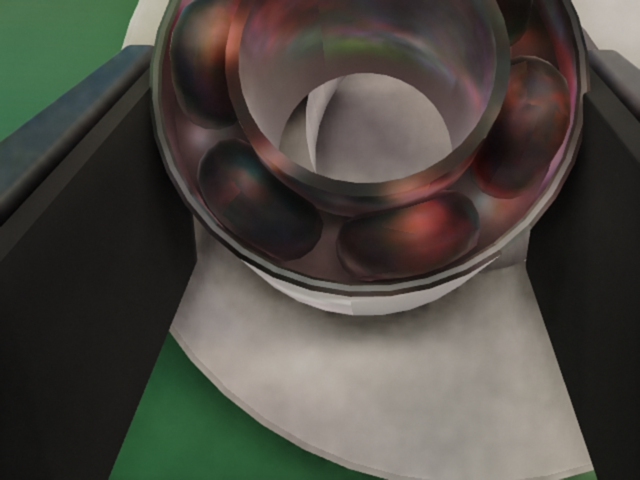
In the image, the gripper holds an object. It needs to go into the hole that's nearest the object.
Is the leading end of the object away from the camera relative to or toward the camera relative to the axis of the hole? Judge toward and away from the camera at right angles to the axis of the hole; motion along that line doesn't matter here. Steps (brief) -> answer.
Leading end at (364, 158), hole at (460, 118)
Gap along the axis ≈ 2.7 mm
Pushed straight in, it lands at (364, 163)
Its miss has a component of 64.4 px toward the camera
Scale that way ≈ 6.6 px/mm
Offset = 64.4 / 6.6 = 9.8 mm
Final answer: Toward
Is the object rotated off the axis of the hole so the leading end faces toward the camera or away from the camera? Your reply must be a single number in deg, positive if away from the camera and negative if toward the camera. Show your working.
Leading end at (364, 158)
30 mm back along its center line: (365, 83)
If it were straight, that would be at (364, 88)
The difference has a component of 5.6 px away from the camera
At about 9.23 px/mm, that's 5.6 / 9.23 = 0.6 mm
Its back end leans asin(0.6 / 30) = 1° that way, so its leading end points toward the camera
Final answer: -1
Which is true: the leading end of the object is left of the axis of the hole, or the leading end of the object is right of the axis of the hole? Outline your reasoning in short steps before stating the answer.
Leading end at (364, 158), hole at (460, 118)
Gap along the axis ≈ 2.7 mm
Pushed straight in, it lands at (364, 163)
Its miss has a component of 82.8 px left
Scale that way ≈ 6.8 px/mm
Offset = 82.8 / 6.8 = 12.2 mm
Final answer: Left
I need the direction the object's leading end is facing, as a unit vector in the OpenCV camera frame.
[0.05, 0.16, 0.99]
